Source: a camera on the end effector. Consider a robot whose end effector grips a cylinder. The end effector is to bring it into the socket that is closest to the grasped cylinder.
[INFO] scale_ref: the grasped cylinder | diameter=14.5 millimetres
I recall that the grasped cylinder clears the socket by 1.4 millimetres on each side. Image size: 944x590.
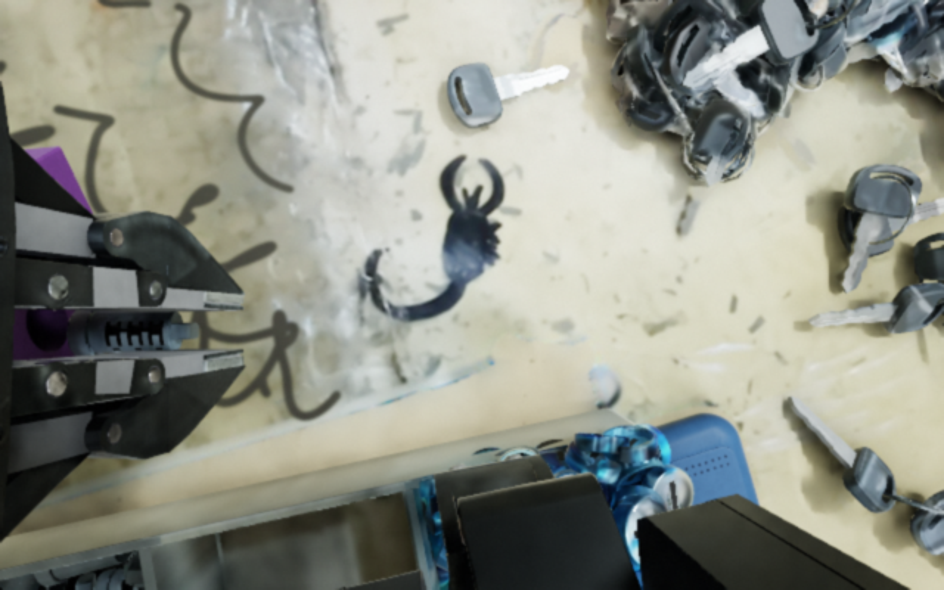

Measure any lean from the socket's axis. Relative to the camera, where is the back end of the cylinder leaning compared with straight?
Away from the camera

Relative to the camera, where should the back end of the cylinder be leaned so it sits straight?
Toward the camera

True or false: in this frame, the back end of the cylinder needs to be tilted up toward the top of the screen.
True

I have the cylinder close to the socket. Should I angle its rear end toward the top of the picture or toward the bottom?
Top

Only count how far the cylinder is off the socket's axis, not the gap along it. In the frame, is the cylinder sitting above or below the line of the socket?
Below

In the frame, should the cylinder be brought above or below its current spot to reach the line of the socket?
Above

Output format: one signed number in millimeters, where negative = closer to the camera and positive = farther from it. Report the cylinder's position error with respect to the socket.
-4.2

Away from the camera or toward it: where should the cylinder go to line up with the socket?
Away from it

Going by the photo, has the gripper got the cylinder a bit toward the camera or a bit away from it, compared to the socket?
A bit toward the camera, 4.2 mm.
